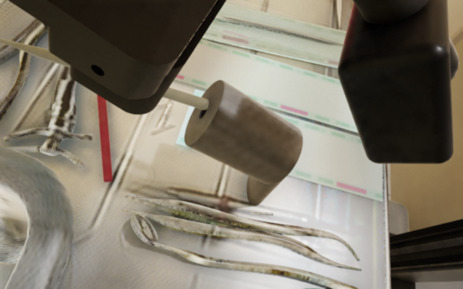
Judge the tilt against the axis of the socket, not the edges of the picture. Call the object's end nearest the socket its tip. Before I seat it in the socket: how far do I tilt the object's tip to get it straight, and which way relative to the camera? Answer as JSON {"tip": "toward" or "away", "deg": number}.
{"tip": "away", "deg": 33}

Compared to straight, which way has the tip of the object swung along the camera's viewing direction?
Toward the camera

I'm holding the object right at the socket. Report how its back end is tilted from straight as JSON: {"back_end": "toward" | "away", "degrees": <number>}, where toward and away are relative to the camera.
{"back_end": "away", "degrees": 33}

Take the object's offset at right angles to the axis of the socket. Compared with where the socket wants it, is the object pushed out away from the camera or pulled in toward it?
Pulled in

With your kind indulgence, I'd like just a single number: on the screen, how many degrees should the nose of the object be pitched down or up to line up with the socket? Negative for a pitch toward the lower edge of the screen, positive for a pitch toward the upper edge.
-11°

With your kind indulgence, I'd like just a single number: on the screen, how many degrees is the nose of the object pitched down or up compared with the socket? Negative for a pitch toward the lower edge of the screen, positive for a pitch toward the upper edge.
+11°

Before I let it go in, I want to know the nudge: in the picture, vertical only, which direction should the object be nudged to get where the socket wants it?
Down
